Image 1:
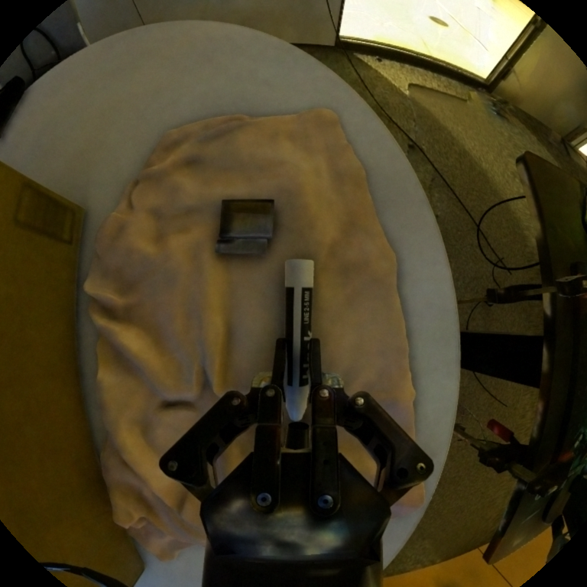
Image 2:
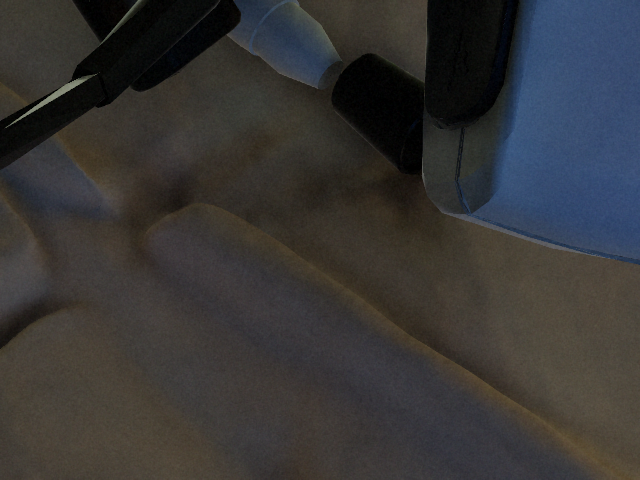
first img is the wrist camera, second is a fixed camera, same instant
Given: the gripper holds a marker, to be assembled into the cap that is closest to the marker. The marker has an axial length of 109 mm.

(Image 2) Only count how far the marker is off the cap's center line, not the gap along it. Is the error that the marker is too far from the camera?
No
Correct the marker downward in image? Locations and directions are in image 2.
No
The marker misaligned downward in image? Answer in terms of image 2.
Yes
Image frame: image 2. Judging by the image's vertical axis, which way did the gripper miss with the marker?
Down
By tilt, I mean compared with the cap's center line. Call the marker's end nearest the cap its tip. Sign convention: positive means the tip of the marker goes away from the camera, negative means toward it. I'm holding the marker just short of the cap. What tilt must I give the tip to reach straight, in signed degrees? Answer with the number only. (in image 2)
-8.0
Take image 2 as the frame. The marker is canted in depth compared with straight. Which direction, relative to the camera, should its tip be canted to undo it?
Toward the camera
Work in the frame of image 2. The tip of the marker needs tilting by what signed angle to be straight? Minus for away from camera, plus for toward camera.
+8.0°
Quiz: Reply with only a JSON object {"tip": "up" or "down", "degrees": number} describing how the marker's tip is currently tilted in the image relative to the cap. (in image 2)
{"tip": "down", "degrees": 3.2}
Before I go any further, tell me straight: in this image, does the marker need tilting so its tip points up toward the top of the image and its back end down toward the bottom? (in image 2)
Yes
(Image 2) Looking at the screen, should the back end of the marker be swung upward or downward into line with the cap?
downward
